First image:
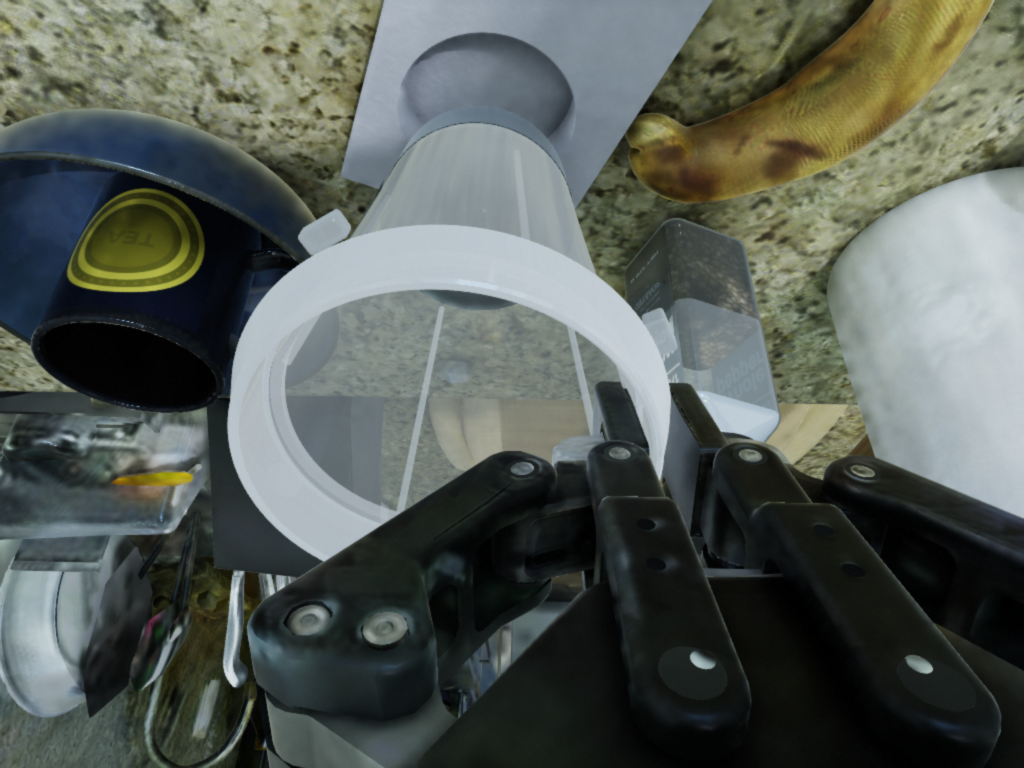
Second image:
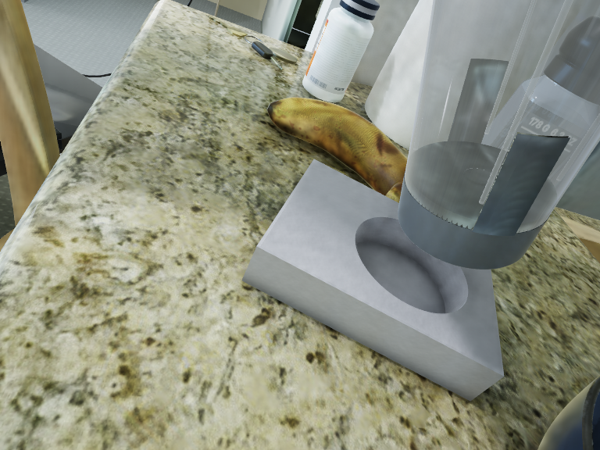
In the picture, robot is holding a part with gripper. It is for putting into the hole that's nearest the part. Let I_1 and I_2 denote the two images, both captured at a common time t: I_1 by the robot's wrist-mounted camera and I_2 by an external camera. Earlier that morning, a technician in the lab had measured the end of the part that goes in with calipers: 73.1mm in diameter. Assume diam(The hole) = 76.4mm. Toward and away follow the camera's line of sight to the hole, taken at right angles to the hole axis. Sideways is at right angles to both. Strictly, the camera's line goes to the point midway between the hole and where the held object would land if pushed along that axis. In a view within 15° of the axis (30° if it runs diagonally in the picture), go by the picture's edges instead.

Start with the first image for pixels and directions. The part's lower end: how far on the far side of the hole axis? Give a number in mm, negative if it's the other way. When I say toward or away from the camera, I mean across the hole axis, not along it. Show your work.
The first image: leading end at (481, 193), hole at (486, 119)
The second image: leading end at (460, 224), hole at (412, 260)
Let g be the gap along the axis, d the offset away from the first image's camera, and s the offset to the right in the first image
s ≈ 0.1 mm
In the first image it looks 28.7 mm out along the axis: 0.58 g + 0.81 d = 28.7
In the second image it looks 32.5 mm out along the axis: 0.84 g + 0.31 d + 0.45 s = 32.5
Solving: g = 34.7 mm, d = 10.6 mm
Final answer: 10.6

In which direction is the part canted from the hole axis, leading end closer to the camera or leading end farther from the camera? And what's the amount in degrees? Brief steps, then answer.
If it were straight, the part would be seen about 41° from end-on
It's seen about 22° from end-on
Its tail end leans 41 - 22 = 19° closer to the camera, so its leading end points farther from the camera
Final answer: farther, 19 deg
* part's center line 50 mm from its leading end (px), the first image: (474, 248)
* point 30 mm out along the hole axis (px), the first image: (483, 165)
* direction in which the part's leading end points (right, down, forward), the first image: [0.01, -0.62, 0.79]
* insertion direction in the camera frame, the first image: [0.03, -0.84, 0.54]
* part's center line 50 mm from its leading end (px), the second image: (491, 146)
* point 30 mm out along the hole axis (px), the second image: (440, 225)
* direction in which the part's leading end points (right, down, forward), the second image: [-0.04, 0.75, 0.66]
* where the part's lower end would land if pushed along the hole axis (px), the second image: (426, 265)
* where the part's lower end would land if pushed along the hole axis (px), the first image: (485, 139)

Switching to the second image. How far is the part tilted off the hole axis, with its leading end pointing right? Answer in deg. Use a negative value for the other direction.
15

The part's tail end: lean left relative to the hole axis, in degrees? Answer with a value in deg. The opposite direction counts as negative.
15
